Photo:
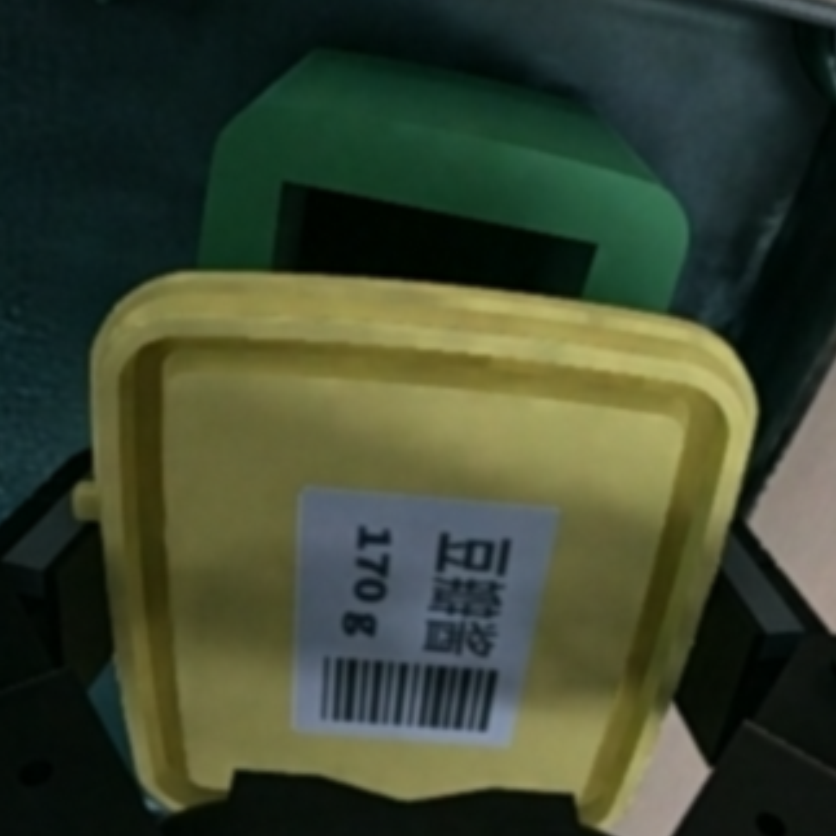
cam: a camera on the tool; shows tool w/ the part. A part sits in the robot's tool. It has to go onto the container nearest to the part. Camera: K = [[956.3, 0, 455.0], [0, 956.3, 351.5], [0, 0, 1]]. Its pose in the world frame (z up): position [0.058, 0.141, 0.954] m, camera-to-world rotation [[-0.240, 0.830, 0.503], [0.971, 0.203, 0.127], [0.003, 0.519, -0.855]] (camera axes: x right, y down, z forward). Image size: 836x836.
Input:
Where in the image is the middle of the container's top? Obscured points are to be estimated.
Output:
(412, 393)
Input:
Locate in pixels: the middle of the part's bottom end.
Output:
(395, 588)
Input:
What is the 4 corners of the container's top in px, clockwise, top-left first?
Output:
(219, 72), (726, 194), (548, 619), (162, 551)
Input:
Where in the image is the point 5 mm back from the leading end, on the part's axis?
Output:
(392, 618)
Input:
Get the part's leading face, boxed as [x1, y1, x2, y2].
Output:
[81, 269, 741, 806]
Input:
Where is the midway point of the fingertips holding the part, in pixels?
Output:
(412, 471)
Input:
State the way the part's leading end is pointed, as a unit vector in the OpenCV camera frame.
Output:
[0.01, -0.52, 0.85]
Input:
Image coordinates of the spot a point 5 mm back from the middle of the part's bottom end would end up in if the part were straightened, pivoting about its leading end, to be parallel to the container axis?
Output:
(393, 618)
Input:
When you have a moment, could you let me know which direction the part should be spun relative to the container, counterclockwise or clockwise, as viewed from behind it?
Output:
Clockwise
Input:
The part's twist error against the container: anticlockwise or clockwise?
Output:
The twist error is anticlockwise.
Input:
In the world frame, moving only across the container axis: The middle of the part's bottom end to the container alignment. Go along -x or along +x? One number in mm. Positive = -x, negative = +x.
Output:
6.8
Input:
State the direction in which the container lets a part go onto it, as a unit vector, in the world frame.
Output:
[0.00, 0.00, -1.00]
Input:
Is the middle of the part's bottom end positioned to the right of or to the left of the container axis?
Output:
Left
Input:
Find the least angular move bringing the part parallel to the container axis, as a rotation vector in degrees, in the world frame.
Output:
[0, 0, 0]
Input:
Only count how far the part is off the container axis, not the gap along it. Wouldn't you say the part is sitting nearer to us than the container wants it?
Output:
No
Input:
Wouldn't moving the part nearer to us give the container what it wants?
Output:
Yes
